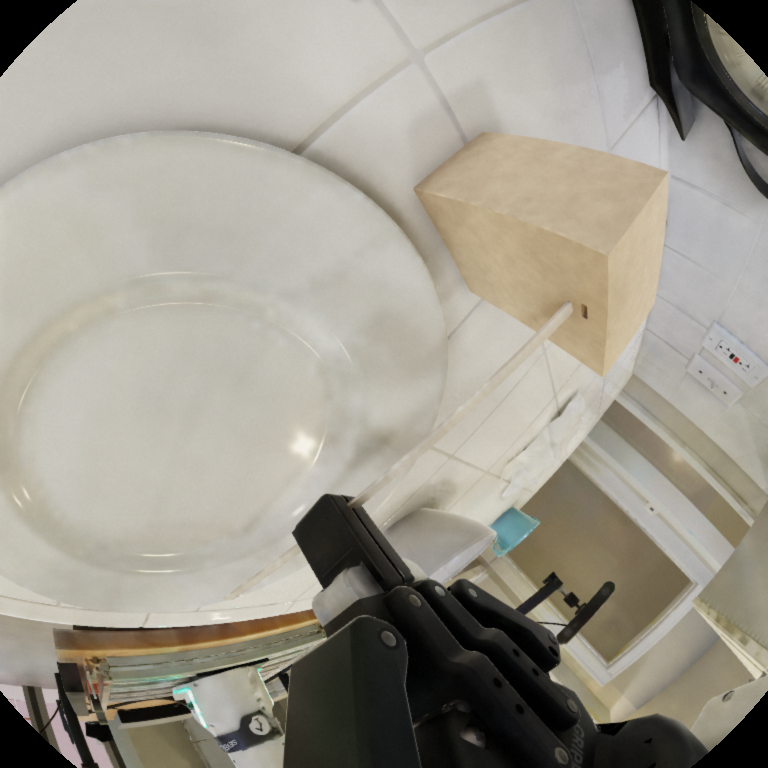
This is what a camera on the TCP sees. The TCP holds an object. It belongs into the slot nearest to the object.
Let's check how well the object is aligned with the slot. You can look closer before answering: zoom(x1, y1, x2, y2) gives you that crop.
zoom(490, 260, 610, 380)
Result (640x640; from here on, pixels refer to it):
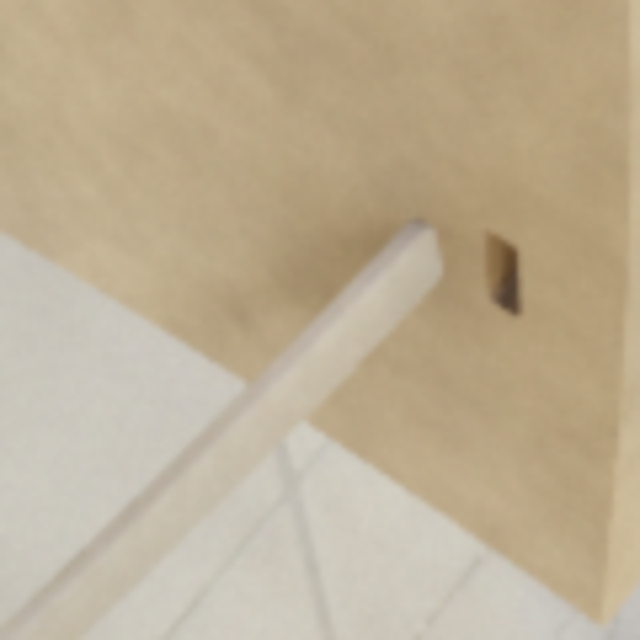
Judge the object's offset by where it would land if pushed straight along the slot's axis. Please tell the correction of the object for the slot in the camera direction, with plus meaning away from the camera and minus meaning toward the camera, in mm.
-2 mm
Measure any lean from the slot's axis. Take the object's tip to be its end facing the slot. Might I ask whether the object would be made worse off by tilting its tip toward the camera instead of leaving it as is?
Yes
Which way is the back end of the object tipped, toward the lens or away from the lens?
Away from the lens
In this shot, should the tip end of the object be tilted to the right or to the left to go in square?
It should be tilted to the left.
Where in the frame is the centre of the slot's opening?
(502, 274)
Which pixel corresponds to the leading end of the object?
(430, 244)
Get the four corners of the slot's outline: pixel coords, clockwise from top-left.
(483, 228), (517, 247), (520, 319), (488, 300)
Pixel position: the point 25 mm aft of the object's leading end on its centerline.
(116, 559)
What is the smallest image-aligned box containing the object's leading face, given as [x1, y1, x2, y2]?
[415, 210, 445, 276]
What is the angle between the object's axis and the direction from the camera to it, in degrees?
70°
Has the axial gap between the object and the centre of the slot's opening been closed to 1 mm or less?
yes
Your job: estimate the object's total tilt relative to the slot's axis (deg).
8°
